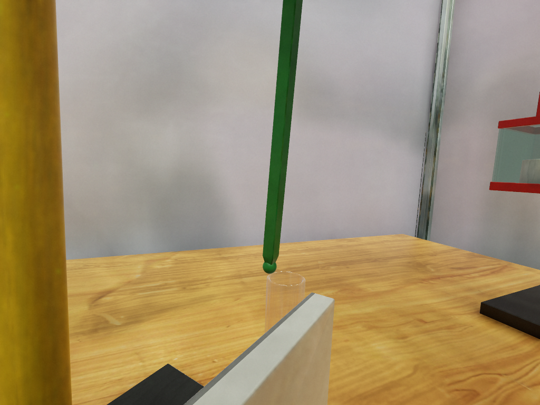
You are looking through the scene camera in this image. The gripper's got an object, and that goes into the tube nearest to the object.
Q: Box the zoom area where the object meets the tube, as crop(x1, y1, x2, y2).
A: crop(200, 170, 330, 300)
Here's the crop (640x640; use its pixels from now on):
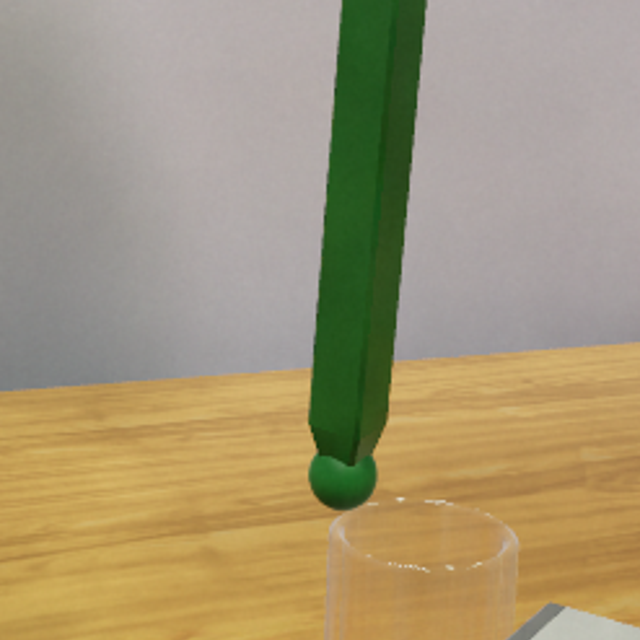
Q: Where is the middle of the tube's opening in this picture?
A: (423, 531)
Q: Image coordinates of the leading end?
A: (340, 507)
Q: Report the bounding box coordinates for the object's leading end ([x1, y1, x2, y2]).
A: [307, 492, 372, 523]
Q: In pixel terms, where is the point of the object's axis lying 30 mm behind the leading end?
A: (379, 57)
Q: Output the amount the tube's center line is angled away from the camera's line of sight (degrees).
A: 68.2 degrees
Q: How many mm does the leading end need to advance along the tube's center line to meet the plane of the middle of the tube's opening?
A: 1.5 mm
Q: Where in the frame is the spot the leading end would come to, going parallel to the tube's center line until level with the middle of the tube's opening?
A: (339, 528)
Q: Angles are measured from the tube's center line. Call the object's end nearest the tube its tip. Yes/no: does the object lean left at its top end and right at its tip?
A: no
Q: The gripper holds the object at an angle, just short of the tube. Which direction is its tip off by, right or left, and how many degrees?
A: Left, 2.5 degrees
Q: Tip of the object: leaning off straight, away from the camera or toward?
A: Away
